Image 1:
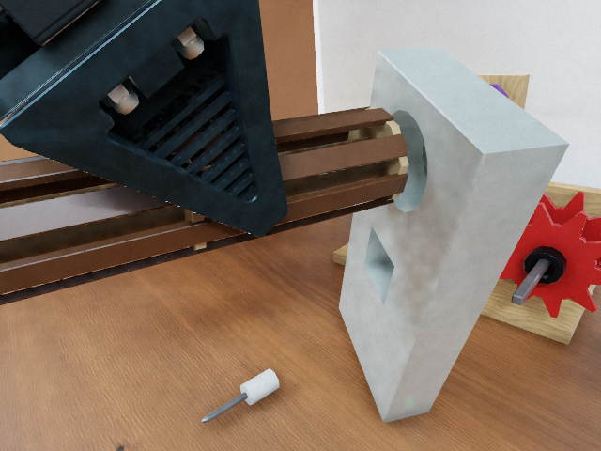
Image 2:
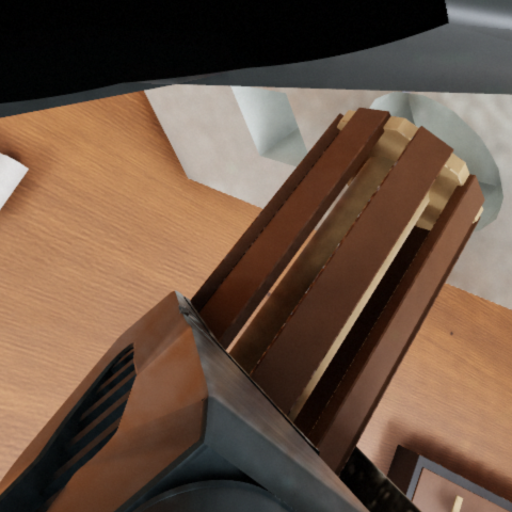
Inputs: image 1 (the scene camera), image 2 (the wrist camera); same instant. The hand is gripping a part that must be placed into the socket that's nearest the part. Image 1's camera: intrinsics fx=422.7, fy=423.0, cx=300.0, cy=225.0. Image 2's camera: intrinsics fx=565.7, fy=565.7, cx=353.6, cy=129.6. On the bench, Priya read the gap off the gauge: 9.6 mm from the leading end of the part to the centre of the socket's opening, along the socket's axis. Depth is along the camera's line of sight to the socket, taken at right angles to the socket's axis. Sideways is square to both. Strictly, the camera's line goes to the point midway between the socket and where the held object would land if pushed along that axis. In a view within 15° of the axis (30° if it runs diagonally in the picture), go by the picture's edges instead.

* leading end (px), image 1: (377, 156)
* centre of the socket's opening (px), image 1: (401, 162)
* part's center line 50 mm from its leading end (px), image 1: (274, 177)
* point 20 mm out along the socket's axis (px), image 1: (358, 167)
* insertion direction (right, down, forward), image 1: [0.97, -0.14, 0.20]
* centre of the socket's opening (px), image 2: (427, 165)
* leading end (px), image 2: (404, 170)
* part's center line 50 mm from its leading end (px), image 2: (288, 344)
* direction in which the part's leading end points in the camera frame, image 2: [0.53, -0.69, 0.49]
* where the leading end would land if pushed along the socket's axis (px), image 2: (426, 150)
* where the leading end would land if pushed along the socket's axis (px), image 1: (397, 154)
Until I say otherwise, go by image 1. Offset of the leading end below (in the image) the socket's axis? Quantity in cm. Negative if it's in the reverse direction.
-0.36
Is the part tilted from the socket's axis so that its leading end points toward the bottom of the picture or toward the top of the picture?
up
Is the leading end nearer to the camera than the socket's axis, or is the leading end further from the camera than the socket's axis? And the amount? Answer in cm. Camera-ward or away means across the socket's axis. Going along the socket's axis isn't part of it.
further, 0.36 cm
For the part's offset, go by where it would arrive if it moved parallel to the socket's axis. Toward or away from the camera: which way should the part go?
Toward the camera
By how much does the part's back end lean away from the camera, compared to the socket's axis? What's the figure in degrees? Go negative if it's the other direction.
-11.9
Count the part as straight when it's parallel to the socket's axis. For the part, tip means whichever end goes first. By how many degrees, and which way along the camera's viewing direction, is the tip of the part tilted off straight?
11.9° away from the camera
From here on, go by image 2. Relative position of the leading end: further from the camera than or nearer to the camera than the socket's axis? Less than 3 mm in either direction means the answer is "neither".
nearer
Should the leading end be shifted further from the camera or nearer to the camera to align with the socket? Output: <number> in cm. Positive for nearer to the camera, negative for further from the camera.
-0.41
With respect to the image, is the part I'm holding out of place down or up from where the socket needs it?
up
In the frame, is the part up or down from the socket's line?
It's up from the line in the frame.
